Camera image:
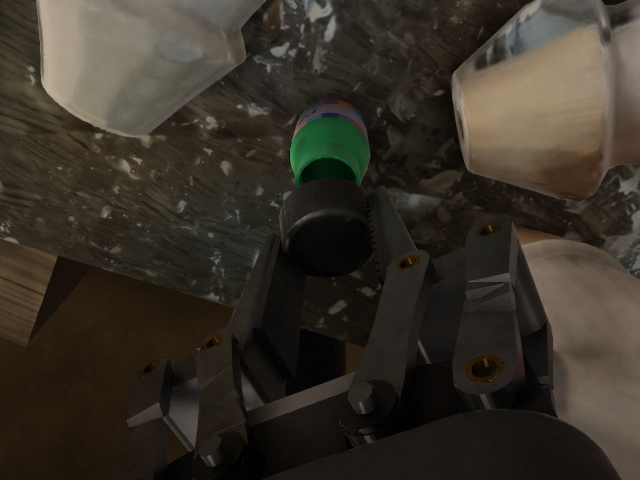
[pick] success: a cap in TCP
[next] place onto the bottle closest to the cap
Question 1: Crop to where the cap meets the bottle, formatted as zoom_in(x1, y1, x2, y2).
zoom_in(240, 130, 410, 300)
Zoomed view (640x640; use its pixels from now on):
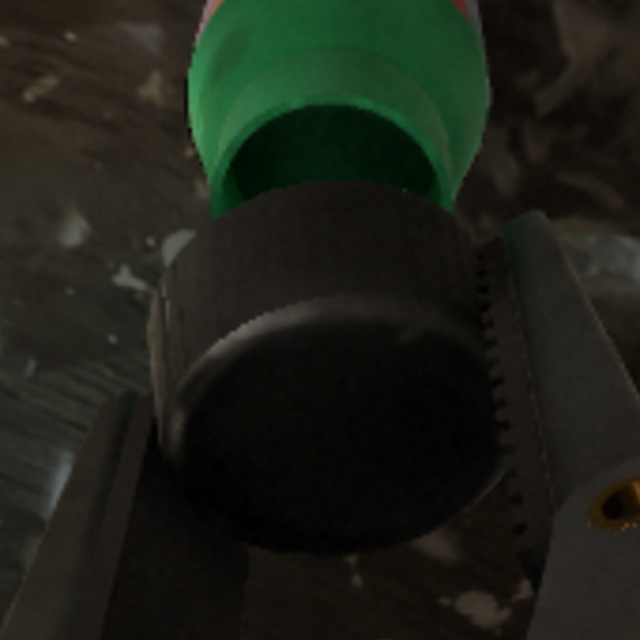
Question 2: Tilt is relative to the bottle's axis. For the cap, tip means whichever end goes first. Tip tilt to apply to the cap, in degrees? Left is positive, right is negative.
-9°
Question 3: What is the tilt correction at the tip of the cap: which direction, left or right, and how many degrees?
Right, 9°
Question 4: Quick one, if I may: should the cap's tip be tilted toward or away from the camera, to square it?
Away
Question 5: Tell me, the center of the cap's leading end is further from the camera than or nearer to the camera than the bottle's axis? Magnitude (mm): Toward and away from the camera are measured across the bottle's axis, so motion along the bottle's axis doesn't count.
Nearer, 0.1 mm
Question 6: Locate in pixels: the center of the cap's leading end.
(324, 319)
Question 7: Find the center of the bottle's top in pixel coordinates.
(330, 210)
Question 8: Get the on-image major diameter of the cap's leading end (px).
353 px
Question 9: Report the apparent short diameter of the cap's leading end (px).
263 px
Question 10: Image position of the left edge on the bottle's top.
(207, 203)
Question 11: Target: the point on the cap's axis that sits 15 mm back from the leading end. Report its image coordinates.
(343, 423)
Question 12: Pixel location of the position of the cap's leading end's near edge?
(342, 177)
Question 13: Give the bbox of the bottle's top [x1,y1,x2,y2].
[209, 94, 451, 320]
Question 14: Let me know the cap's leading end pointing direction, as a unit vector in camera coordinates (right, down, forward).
[-0.11, -0.69, 0.71]
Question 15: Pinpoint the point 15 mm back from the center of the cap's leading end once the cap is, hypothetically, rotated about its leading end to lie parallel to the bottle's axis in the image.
(320, 387)
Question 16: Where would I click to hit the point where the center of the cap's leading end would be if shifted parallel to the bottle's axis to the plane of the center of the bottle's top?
(331, 209)
